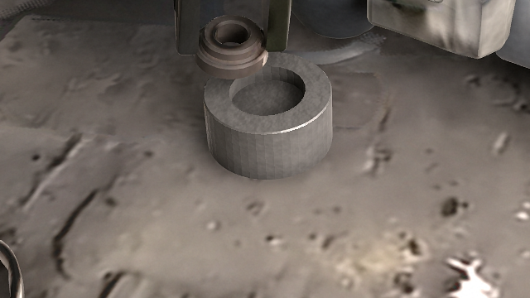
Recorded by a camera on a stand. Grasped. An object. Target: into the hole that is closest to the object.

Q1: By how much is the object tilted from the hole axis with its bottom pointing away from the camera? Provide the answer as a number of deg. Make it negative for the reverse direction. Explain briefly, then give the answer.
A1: Bottom at [230, 54]
10 mm back along its center line: [231, 32]
If it were straight, that would be at [228, 30]
The difference has a component of 1.7 px closer to the camera
At about 1.79 px/mm, that's 1.7 / 1.79 = 0.9 mm
Its rear end leans asin(0.9 / 10) = 5° that way, so its bottom points farther from the camera
=> +5
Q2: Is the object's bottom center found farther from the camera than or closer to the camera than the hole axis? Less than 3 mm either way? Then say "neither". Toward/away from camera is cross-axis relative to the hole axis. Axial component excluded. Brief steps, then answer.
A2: Bottom at [230, 54], hole at [267, 90]
Gap along the axis ≈ 9.1 mm
Pushed straight in, it lands at [232, 76]
Its miss has a component of 16.8 px farther from the camera
Scale that way ≈ 1.84 px/mm
Offset = 16.8 / 1.84 = 9.1 mm
=> farther
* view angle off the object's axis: 47 deg
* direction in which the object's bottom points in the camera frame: [-0.05, 0.68, 0.73]
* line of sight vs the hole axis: 51 deg
